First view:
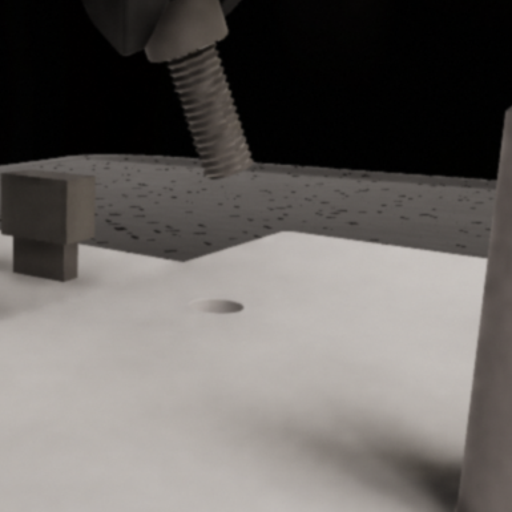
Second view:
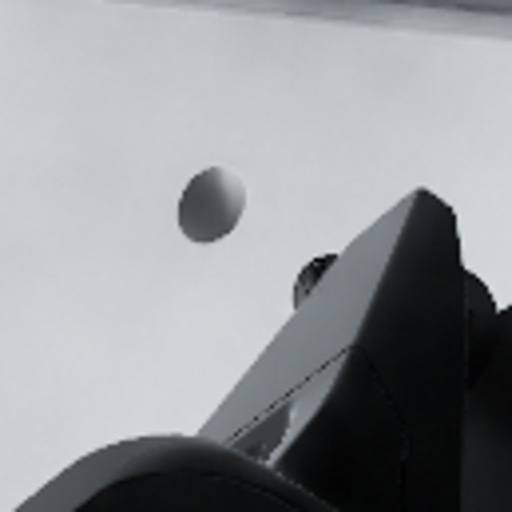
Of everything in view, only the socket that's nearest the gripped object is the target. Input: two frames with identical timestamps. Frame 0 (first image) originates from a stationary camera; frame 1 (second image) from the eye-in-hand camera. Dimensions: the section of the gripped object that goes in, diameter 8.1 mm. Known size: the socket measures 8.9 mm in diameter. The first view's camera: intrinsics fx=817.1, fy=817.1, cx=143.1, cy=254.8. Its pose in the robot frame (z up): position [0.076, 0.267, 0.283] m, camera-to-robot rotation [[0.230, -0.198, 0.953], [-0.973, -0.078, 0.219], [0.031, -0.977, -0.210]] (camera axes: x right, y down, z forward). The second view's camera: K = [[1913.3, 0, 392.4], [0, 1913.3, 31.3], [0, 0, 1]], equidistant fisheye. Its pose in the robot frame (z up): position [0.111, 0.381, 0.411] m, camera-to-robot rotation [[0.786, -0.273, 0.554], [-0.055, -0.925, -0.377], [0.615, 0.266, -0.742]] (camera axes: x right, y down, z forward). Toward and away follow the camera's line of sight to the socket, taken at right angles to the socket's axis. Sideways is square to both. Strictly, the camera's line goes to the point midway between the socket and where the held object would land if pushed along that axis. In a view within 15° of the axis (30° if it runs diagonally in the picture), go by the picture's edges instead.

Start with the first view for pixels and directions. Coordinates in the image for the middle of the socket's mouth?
[216, 305]
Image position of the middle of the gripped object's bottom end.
[228, 169]
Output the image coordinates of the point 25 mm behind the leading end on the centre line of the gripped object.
[178, 17]
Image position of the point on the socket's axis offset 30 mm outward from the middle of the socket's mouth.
[225, 125]
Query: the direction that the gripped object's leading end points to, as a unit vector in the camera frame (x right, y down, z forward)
[0.34, 0.88, 0.33]
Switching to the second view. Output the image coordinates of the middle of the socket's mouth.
[212, 205]
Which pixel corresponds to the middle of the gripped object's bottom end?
[327, 293]
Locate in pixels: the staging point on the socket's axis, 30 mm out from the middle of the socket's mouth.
[376, 305]
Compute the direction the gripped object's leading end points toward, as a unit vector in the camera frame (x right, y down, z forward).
[-0.38, 0.00, 0.92]
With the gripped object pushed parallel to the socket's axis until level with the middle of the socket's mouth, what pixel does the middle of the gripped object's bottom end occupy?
[205, 217]
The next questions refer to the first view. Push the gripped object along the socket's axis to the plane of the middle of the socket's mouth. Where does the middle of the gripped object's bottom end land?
[221, 307]
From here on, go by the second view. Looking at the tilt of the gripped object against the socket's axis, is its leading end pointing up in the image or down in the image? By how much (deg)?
Down, 4 degrees
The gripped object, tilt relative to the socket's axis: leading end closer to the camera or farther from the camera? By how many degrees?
Farther, 22 degrees
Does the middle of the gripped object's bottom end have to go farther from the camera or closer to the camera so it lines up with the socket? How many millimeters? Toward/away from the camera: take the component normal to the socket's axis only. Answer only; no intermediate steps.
Farther, 0.1 mm
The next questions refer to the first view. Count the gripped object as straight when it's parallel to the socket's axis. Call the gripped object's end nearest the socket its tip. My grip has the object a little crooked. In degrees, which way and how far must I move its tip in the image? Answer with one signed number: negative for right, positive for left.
20°
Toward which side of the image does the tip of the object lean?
Right
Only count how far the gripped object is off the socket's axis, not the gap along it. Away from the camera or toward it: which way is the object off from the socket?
toward
